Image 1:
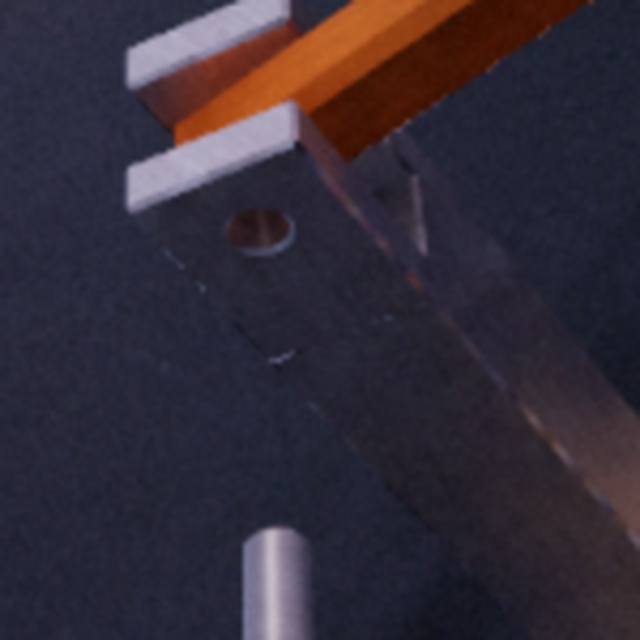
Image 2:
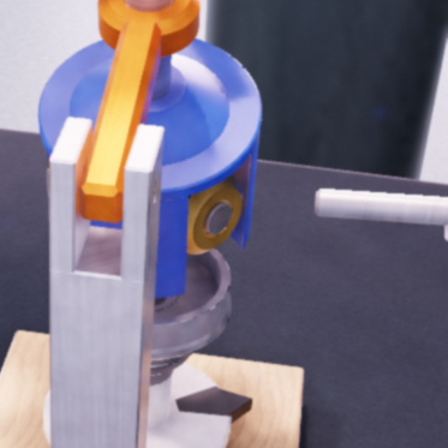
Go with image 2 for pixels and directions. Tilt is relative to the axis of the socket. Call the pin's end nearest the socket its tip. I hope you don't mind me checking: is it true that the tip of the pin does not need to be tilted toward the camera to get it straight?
No

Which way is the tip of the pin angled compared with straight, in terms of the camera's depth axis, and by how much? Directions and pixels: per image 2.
Away from the camera, 2°

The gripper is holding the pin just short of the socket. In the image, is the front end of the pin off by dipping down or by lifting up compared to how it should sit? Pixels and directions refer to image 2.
down

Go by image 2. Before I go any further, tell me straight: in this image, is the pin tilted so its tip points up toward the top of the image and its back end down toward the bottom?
No

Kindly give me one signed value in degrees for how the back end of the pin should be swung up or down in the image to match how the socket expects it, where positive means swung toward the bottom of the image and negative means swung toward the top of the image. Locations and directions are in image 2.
+3°

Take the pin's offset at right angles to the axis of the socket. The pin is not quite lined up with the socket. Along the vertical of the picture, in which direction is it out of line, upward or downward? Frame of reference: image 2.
Upward
